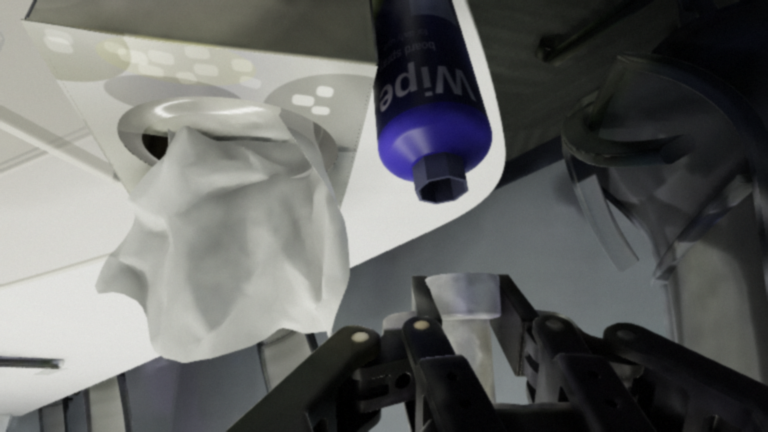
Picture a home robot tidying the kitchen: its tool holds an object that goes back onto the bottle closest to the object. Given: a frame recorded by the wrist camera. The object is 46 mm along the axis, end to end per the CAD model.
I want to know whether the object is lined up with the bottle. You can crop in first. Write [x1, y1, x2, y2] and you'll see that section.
[350, 90, 630, 370]
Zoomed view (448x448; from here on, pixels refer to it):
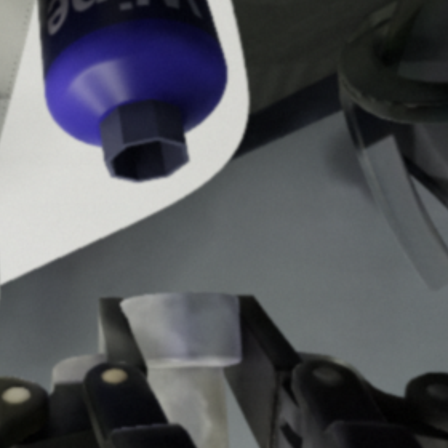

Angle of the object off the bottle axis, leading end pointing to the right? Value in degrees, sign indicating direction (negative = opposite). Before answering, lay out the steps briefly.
Leading end at (178, 300)
20 mm back along its center line: (184, 385)
If it were straight, that would be at (192, 383)
The difference has a component of 8.2 px to the left
At about 4.33 px/mm, that's 8.2 / 4.33 = 1.9 mm
Its rear end leans asin(1.9 / 20) = 5° that way, so its leading end points to the right
So: +5

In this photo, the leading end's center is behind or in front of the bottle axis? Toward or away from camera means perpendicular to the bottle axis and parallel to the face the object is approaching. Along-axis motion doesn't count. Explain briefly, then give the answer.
Leading end at (178, 300), bottle at (147, 161)
Gap along the axis ≈ 36.9 mm
Pushed straight on, it lands at (156, 170)
Its miss has a component of 10.7 px away from the viewer
Scale that way ≈ 1.84 px/mm
Offset = 10.7 / 1.84 = 5.8 mm
So: behind

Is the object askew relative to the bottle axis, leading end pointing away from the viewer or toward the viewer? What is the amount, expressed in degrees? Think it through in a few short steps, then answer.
If it were straight, the object would be seen about 72° from end-on
It's seen about 82° from end-on
Its rear end leans 82 - 72 = 10° away from the viewer, so its leading end points toward the viewer
So: toward, 10°
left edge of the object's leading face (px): (120, 303)
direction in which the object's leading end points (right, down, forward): [-0.02, -0.96, 0.28]
